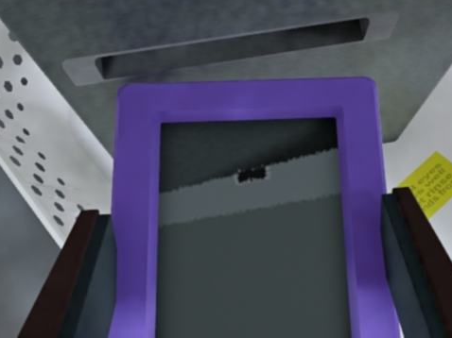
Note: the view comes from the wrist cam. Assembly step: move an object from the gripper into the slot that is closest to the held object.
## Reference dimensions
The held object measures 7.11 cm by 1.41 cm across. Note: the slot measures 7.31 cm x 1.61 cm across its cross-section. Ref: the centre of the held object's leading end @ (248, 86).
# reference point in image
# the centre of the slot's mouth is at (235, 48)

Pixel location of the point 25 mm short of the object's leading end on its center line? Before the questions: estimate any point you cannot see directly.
(250, 172)
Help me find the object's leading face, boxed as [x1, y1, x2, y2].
[116, 72, 376, 100]
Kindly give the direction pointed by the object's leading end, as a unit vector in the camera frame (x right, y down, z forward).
[-0.05, -0.93, 0.37]
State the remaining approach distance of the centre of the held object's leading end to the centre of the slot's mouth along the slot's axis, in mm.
7.7 mm
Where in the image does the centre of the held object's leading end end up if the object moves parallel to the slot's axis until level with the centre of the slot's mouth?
(243, 61)
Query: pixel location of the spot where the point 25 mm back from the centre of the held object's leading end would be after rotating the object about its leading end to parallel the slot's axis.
(263, 173)
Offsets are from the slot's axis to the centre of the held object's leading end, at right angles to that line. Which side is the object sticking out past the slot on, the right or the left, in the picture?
right
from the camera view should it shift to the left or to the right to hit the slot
to the left
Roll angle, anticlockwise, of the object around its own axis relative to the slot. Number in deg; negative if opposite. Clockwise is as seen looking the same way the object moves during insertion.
1
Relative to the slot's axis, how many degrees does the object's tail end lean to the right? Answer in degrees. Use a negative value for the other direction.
-8
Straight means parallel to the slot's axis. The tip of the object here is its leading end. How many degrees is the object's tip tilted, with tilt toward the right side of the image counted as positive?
8°
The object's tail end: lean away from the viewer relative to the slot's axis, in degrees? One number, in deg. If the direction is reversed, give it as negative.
-5
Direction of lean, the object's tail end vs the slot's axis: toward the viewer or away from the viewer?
toward
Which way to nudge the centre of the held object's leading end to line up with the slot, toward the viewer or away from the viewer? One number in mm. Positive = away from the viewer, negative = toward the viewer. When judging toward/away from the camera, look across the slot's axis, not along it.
-10.3
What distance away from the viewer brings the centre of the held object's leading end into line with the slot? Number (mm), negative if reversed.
-10.3
